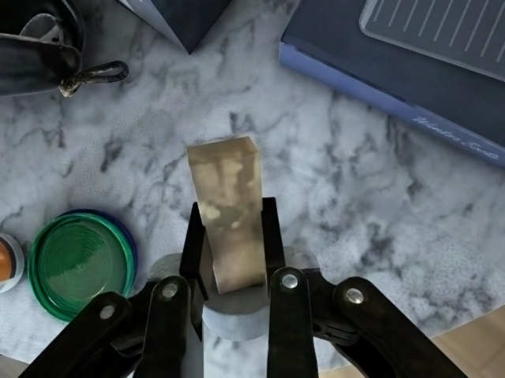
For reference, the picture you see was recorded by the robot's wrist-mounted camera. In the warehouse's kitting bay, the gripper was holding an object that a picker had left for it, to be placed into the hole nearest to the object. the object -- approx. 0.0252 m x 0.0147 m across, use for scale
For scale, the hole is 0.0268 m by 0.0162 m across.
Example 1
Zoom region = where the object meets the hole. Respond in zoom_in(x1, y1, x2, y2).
zoom_in(110, 80, 380, 350)
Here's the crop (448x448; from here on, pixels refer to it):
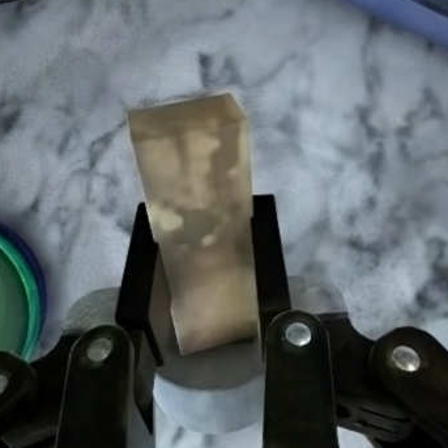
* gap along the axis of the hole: 1.8 mm
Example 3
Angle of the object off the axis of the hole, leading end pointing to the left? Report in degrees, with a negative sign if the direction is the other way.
0.6
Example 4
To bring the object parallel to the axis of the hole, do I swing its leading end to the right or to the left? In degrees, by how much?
0.6° right
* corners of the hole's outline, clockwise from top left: x=178, y=305, x=255, y=304, x=254, y=343, x=169, y=344
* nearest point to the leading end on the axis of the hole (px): x=213, y=319
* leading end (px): x=216, y=326
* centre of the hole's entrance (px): x=214, y=323
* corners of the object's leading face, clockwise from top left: x=173, y=318, x=247, y=298, x=261, y=334, x=181, y=356
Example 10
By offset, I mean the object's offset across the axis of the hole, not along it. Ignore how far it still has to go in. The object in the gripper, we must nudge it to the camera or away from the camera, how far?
Away from the camera, 2.9 mm.
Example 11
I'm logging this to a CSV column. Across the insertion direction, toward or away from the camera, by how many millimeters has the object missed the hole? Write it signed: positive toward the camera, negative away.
2.9
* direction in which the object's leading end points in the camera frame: [0.07, 0.81, 0.59]
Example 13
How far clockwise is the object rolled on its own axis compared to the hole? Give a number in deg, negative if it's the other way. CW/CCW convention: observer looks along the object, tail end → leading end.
-18.9
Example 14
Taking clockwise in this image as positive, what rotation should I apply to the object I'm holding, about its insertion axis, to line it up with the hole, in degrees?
+18.9°
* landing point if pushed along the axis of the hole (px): x=217, y=330
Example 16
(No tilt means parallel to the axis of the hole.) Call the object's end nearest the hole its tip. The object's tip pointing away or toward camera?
away
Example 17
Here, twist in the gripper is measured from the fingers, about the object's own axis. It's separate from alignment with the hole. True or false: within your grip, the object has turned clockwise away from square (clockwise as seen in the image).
False
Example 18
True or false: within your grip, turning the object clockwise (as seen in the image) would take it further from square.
False
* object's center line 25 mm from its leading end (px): x=208, y=271
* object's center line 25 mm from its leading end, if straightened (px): x=206, y=266
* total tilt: 5.5°
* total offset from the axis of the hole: 3.0 mm
